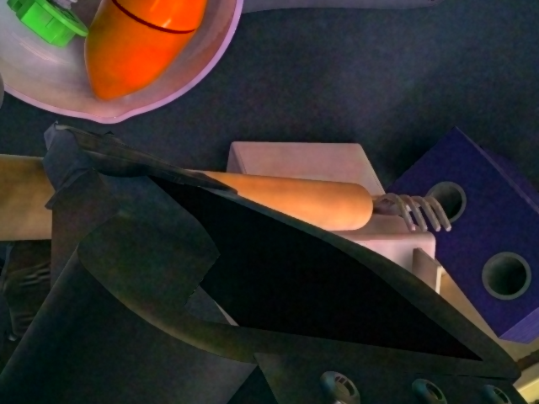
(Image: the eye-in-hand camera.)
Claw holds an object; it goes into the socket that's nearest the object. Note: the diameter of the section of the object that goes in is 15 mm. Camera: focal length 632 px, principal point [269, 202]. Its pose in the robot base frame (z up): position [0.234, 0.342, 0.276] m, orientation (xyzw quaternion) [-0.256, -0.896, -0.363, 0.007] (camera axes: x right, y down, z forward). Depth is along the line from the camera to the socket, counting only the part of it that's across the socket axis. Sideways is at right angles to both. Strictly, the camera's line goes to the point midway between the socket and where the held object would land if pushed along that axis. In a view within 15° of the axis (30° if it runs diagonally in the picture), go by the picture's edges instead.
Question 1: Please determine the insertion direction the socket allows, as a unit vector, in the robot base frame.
[-0.28, 0.91, -0.30]
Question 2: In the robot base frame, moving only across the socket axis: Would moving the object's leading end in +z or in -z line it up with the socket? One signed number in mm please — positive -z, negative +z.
-5.6
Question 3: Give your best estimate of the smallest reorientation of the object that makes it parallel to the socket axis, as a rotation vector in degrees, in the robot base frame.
[9, 0, -8]
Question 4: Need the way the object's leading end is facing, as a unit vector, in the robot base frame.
[-0.40, 0.80, -0.44]
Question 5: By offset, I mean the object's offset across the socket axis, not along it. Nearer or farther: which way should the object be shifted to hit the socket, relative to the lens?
Nearer
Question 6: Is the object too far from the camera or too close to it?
Too far from the camera, by 6.5 mm.
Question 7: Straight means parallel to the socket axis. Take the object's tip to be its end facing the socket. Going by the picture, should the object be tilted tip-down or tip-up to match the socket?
tip-down
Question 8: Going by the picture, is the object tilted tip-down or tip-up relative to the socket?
tip-up
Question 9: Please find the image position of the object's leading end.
[354, 206]
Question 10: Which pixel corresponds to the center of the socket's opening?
[506, 275]
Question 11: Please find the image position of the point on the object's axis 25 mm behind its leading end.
[308, 206]
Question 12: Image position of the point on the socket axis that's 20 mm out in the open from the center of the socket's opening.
[492, 269]
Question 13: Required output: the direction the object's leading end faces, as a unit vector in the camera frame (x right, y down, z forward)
[0.63, 0.01, 0.78]
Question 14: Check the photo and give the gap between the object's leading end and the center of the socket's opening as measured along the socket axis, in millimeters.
138.0
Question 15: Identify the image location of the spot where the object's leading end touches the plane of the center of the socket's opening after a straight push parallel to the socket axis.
[493, 269]
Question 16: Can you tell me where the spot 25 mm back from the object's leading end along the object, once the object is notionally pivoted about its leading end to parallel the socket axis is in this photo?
[311, 187]
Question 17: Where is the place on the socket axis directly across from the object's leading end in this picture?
[370, 215]
